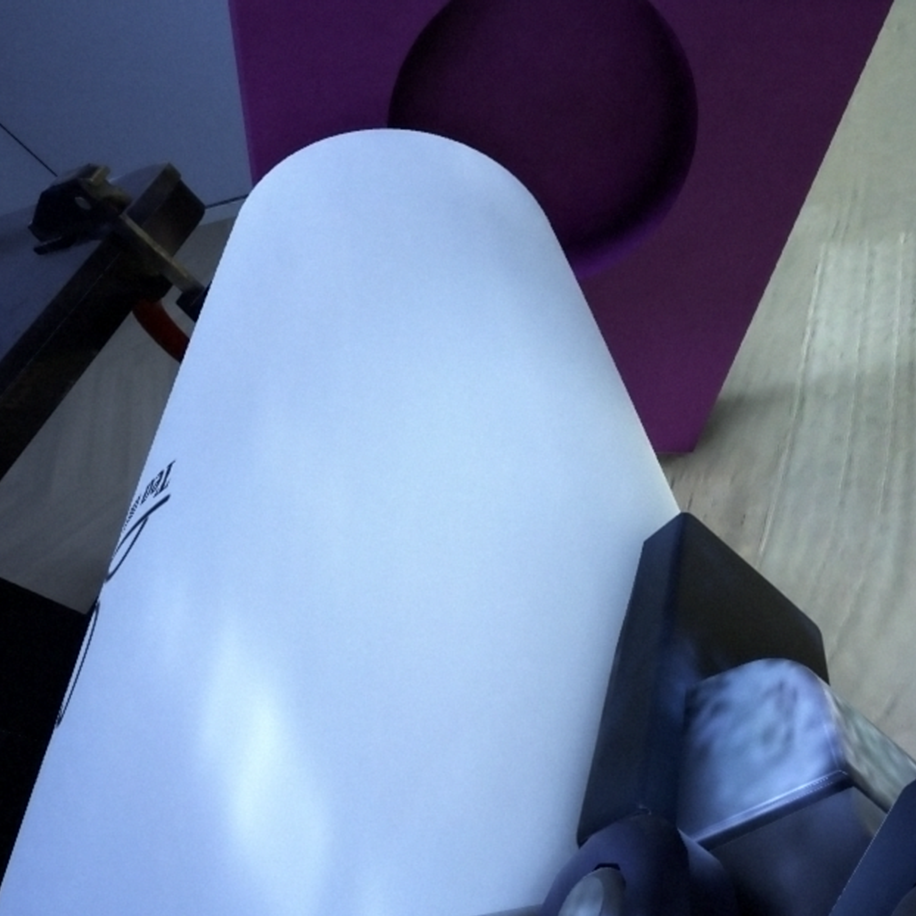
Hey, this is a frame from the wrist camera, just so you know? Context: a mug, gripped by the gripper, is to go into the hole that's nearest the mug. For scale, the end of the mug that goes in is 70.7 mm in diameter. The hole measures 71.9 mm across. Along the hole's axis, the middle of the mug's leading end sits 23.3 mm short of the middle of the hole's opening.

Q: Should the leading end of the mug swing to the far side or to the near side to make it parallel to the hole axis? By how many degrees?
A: 3° to the far side

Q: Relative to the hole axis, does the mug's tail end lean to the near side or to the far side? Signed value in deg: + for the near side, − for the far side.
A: -3

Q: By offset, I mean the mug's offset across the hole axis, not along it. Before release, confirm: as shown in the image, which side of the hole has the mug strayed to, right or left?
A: Left

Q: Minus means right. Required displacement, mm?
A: -37.4 mm

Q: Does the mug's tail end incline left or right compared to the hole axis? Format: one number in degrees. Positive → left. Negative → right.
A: 2

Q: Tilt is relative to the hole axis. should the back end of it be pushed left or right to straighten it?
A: right

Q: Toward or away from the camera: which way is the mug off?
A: Away from the camera

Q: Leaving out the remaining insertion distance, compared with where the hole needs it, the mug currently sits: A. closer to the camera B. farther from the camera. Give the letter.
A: B
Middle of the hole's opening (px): (547, 151)
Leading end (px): (405, 280)
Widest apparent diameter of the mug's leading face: 322 px
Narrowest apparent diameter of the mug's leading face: 263 px
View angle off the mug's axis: 36°
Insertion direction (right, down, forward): [-0.20, -0.73, 0.66]
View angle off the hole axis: 25°
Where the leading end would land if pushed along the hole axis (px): (401, 227)
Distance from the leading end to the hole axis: 39.0 mm
